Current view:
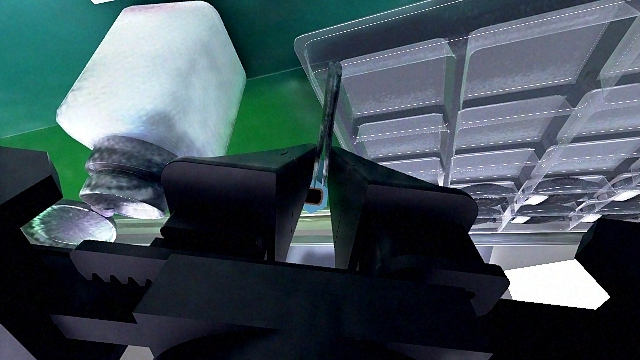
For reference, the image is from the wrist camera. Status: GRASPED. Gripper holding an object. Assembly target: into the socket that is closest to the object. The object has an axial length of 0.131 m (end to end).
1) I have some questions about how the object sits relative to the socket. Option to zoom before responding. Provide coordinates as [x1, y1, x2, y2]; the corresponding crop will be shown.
[270, 140, 370, 240]
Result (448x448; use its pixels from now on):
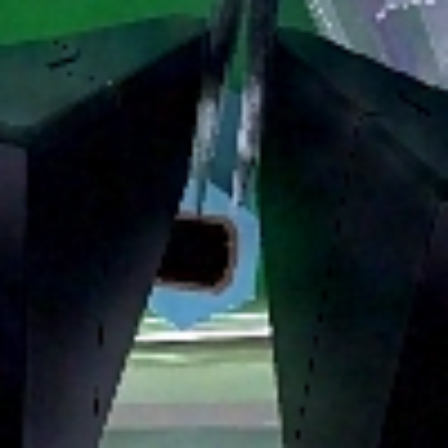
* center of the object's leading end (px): (216, 213)
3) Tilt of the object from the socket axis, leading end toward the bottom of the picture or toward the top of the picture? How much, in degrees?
down, 15°
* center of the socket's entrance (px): (189, 251)
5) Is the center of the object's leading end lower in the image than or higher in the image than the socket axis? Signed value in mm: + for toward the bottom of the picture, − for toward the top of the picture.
-7
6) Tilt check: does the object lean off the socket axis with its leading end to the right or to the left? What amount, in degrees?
left, 2°
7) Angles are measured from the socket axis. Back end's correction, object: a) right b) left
b
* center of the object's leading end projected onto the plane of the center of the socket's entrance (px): (215, 213)
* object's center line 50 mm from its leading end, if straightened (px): (218, 214)
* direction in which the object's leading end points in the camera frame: [-0.04, 0.28, 0.96]
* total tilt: 15°
